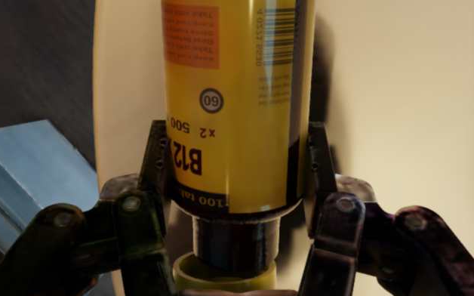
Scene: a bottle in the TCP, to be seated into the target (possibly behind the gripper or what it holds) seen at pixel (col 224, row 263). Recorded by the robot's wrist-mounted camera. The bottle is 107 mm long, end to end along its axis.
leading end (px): (235, 247)
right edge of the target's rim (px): (270, 263)
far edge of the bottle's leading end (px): (235, 226)
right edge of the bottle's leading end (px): (278, 247)
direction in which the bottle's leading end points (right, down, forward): [-0.01, 0.93, 0.36]
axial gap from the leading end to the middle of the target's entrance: 0.7 cm
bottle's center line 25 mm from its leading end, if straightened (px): (235, 184)
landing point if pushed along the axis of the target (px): (236, 264)
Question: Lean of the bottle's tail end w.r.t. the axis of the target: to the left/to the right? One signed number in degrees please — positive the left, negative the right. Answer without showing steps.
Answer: -1
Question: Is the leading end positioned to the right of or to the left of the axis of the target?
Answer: right
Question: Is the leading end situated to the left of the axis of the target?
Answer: no
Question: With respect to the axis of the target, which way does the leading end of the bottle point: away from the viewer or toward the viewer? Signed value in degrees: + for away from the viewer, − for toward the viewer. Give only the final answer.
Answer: 13
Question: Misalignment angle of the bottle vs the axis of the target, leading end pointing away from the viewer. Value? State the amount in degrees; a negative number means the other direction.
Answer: 13
